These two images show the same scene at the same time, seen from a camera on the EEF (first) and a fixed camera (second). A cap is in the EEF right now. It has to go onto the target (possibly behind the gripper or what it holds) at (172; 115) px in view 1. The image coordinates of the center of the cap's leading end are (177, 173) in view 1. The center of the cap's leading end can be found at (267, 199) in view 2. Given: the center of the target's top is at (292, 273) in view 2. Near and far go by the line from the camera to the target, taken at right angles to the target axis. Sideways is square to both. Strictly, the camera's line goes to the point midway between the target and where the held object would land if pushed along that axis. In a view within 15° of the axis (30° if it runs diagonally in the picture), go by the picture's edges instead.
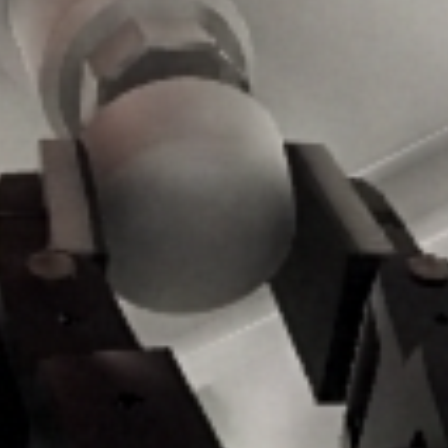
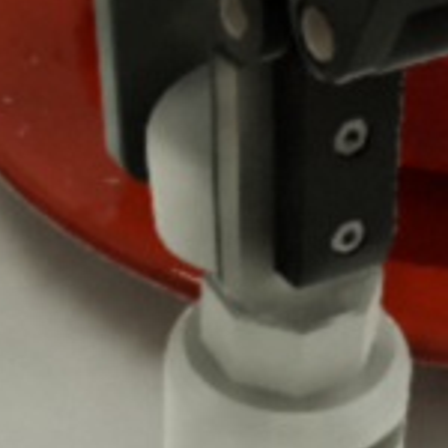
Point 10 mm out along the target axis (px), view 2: (296, 219)
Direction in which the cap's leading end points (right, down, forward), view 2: [0.22, 0.73, 0.65]
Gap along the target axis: 13.5 mm
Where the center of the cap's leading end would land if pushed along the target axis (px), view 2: (264, 272)
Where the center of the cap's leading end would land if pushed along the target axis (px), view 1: (157, 137)
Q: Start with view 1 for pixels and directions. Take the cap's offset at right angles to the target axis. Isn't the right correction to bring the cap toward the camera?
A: Yes
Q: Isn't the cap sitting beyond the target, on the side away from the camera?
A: Yes
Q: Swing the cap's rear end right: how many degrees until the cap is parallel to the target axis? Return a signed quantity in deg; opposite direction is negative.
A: 8.6
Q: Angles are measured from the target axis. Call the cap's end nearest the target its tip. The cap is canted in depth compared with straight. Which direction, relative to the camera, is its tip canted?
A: Toward the camera
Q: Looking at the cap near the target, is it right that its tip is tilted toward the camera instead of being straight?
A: Yes
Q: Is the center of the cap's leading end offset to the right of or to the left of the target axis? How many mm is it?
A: 3.6 mm left
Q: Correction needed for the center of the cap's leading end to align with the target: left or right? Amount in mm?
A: 3.6 mm right
